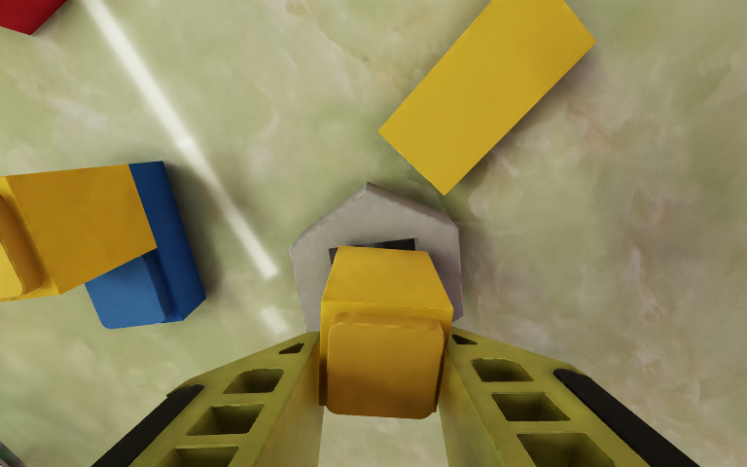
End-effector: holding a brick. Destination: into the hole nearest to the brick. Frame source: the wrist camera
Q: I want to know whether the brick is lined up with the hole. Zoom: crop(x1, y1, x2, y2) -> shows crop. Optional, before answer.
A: crop(260, 210, 470, 420)
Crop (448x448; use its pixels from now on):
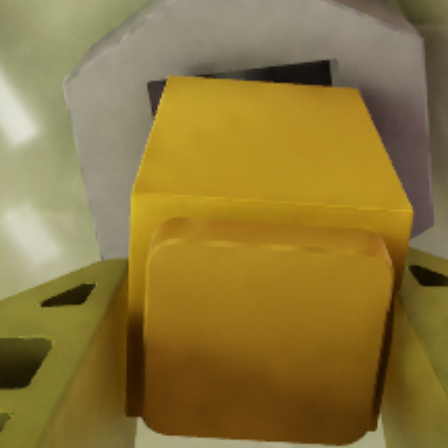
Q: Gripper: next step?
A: Twist the brick 12° counterclockwise, as seen from its rear end. Then push it straight in.
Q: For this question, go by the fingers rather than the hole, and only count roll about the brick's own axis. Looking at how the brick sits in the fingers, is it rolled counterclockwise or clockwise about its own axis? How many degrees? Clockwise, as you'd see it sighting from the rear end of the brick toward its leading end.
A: clockwise, 7°
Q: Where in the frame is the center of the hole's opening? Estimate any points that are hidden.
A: x=253, y=157
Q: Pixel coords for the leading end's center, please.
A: x=255, y=167
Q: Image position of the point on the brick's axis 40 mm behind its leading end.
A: x=262, y=330
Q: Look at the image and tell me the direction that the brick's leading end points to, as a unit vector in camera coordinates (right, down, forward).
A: [0.00, -0.30, 0.95]
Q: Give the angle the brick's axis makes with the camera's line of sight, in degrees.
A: 28°
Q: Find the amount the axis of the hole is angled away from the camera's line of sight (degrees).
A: 26°
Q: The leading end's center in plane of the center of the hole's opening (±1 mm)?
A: no
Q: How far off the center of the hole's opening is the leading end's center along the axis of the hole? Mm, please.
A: 3.2 mm
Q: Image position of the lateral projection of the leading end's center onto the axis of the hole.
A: x=253, y=165
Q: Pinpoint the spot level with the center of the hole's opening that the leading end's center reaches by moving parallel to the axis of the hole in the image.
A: x=255, y=159
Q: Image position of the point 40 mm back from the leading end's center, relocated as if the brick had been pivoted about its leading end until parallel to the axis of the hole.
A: x=259, y=325
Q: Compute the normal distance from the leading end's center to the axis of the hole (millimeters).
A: 0.5 mm
